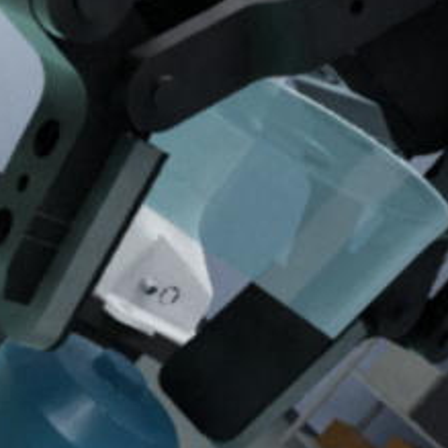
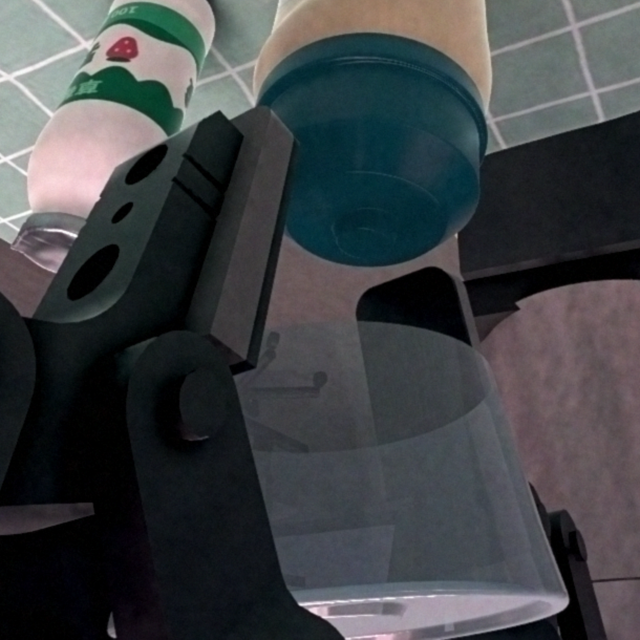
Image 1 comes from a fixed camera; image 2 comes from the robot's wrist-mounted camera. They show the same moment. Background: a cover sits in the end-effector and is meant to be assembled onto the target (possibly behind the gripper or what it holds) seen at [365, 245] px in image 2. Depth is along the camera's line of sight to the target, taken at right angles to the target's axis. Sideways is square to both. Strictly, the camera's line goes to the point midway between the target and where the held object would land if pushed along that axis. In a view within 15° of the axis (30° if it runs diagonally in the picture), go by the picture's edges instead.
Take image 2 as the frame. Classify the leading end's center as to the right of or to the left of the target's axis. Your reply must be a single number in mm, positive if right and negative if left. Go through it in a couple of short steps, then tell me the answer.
Leading end at (328, 399), target at (365, 245)
Gap along the axis ≈ 27.9 mm
Pushed straight on, it lands at (340, 235)
Its miss has a component of 24.8 px left
Scale that way ≈ 5.66 px/mm
Offset = 24.8 / 5.66 = 4.4 mm
Answer: -4.4
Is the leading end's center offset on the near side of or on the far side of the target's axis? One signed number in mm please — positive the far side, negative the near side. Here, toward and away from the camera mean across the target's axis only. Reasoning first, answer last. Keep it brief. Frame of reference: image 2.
Image 2: leading end at (328, 399), target at (365, 245)
Image 1: leading end at (209, 251), target at (127, 366)
Let g be the gap along the axis, d the offset away from image 2's camera, and s the offset to the right in image 2
s ≈ -4.4 mm
In image 2 it looks 22.0 mm out along the axis: 0.84 g + 0.54 d + 0.01 s = 22.0
In image 1 it looks -1.5 mm across the axis (right is positive): 0.97 d - 0.25 s = -1.5
Solving: g = 28.0 mm, d = -2.7 mm
Answer: -2.7
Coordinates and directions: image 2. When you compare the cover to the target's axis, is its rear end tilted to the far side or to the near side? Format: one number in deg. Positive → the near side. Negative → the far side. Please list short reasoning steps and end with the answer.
Leading end at (328, 399)
20 mm back along its center line: (330, 567)
If it were straight, that would be at (315, 568)
The difference has a component of 0.4 px to the near side
At about 1.32 px/mm, that's 0.4 / 1.32 = 0.3 mm
Its rear end leans asin(0.3 / 20) = 1° that way, so its leading end points to the far side
Answer: 1
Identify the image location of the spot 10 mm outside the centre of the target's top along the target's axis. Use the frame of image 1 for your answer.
(159, 327)
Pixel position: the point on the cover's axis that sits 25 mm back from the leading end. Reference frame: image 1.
(292, 140)
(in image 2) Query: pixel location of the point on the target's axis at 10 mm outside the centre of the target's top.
(362, 296)
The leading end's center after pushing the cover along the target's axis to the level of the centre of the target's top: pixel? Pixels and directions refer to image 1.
(116, 366)
